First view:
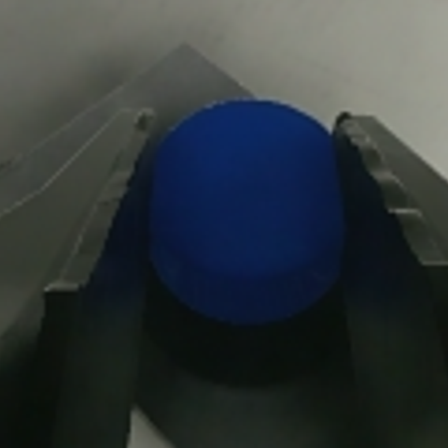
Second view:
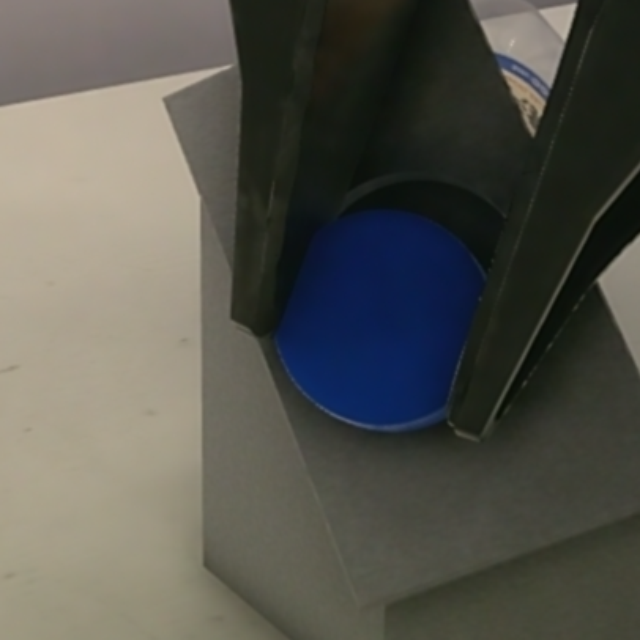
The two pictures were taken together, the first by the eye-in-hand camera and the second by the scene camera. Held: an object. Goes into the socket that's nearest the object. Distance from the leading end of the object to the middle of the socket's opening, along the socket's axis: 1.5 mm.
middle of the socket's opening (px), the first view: [248, 272]
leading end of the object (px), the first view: [249, 225]
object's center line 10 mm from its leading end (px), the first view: [250, 188]
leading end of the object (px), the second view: [391, 324]
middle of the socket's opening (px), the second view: [411, 283]
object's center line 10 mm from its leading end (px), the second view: [380, 316]
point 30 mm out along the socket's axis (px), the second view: [379, 256]
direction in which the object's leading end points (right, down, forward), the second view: [0.31, 0.21, 0.93]
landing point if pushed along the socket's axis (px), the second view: [392, 325]
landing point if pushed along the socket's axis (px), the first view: [248, 231]
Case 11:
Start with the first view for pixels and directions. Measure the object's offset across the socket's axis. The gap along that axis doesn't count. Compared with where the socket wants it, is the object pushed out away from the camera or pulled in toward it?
Pushed out
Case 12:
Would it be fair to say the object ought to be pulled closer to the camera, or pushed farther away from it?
pulled
